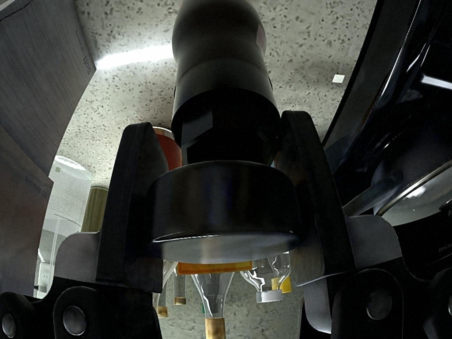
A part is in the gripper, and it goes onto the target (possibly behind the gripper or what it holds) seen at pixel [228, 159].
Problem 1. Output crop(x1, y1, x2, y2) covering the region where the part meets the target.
crop(110, 70, 340, 300)
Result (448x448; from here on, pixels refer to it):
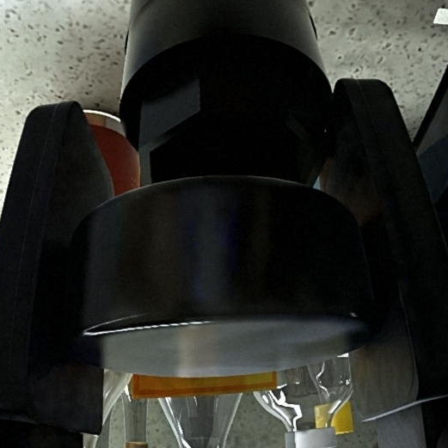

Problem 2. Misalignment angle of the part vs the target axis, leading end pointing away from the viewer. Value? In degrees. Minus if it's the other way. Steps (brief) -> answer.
If it were straight, the part would be seen about 65° from end-on
It's seen about 66° from end-on
Its back end leans 66 - 65 = 1° away from the viewer, so its leading end points toward the viewer
So: -1

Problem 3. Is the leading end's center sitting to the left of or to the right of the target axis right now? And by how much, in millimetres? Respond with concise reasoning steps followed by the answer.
Leading end at [215, 249], target at [231, 173]
Gap along the axis ≈ 13.5 mm
Pushed straight on, it lands at [210, 153]
Its miss has a component of 19.5 px to the left
Scale that way ≈ 7.49 px/mm
Offset = 19.5 / 7.49 = 2.6 mm
So: 2.6 mm left

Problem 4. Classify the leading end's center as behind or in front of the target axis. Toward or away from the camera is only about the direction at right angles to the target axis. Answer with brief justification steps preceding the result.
Leading end at [215, 249], target at [231, 173]
Gap along the axis ≈ 13.5 mm
Pushed straight on, it lands at [210, 153]
Its miss has a component of 20.9 px toward the viewer
Scale that way ≈ 4.34 px/mm
Offset = 20.9 / 4.34 = 4.8 mm
So: in front

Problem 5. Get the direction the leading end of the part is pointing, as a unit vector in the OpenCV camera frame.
[-0.06, -0.86, 0.51]

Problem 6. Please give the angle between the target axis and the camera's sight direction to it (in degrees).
56

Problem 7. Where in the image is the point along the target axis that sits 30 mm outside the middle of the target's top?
[249, 398]
